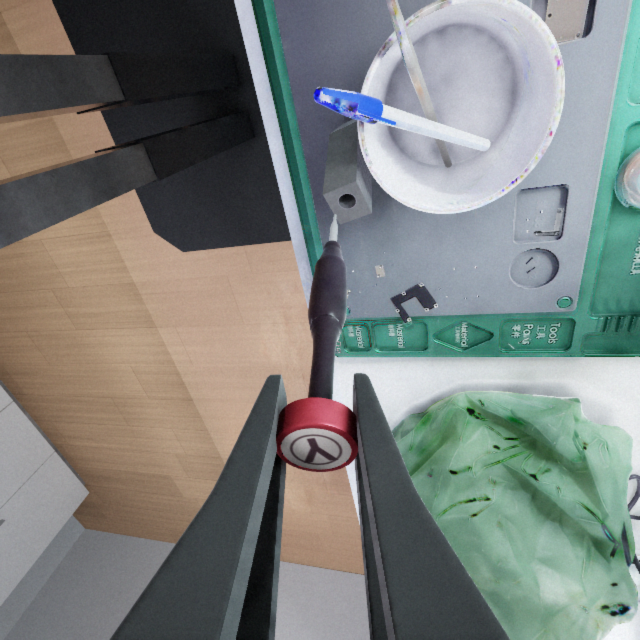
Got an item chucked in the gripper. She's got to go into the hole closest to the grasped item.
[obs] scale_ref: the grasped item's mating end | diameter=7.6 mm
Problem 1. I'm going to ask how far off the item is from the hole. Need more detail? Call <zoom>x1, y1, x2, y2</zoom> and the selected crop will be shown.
<zoom>290, 190, 390, 290</zoom>
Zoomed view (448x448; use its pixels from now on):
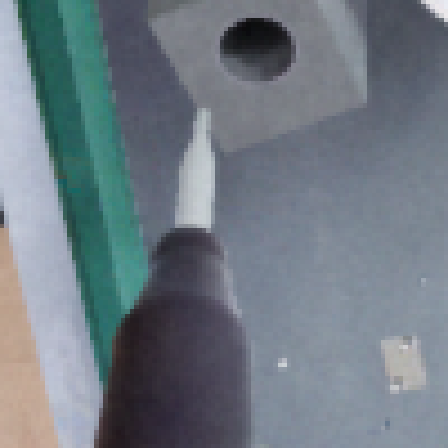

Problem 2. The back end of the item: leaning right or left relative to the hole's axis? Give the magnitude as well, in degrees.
0 degrees

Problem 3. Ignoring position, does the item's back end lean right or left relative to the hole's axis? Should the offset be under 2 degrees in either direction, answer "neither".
neither

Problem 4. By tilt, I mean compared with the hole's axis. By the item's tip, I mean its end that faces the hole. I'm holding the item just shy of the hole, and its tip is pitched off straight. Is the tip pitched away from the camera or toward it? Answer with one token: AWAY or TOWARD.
AWAY

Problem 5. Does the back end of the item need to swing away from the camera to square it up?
Yes
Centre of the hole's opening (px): [256, 50]
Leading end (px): [202, 109]
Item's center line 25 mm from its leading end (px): [194, 211]
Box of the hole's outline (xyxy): [218, 17, 295, 82]
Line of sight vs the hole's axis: 36 degrees
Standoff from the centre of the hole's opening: 7.0 mm
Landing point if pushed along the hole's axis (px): [205, 69]
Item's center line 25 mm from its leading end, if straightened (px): [190, 267]
